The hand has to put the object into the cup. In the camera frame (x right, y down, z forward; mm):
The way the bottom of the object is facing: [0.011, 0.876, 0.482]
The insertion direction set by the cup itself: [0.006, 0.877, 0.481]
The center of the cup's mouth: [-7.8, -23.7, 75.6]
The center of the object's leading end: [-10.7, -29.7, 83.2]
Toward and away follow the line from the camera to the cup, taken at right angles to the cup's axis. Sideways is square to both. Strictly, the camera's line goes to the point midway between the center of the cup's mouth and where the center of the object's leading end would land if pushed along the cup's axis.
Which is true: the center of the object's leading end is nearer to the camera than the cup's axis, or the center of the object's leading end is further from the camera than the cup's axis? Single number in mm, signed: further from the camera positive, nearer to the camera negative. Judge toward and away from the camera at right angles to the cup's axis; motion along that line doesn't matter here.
9.8
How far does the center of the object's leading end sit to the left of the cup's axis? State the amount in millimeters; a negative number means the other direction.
1.8
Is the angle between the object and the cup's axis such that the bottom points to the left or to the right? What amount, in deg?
0 degrees
